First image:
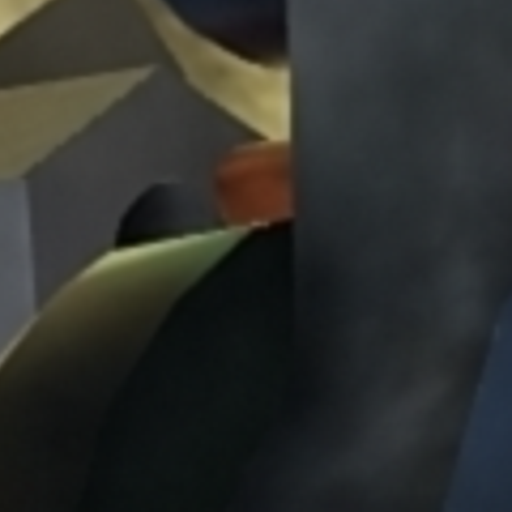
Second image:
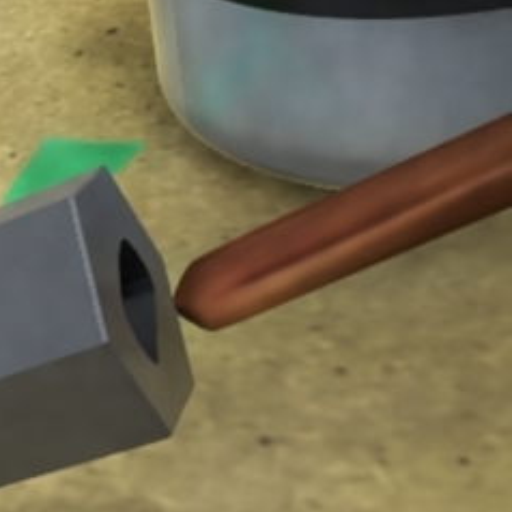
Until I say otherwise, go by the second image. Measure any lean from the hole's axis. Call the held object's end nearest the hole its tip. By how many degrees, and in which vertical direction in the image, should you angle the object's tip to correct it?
5° up

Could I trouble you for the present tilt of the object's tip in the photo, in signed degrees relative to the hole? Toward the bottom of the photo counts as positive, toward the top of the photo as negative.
+5°

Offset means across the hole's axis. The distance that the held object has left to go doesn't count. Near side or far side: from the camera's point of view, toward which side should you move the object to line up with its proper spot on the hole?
Near side

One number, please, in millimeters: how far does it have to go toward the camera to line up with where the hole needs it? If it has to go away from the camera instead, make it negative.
+6.4 mm

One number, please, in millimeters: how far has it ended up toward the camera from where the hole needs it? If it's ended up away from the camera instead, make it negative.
-6.4 mm

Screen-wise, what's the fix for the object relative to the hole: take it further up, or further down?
Take it further up on the screen.
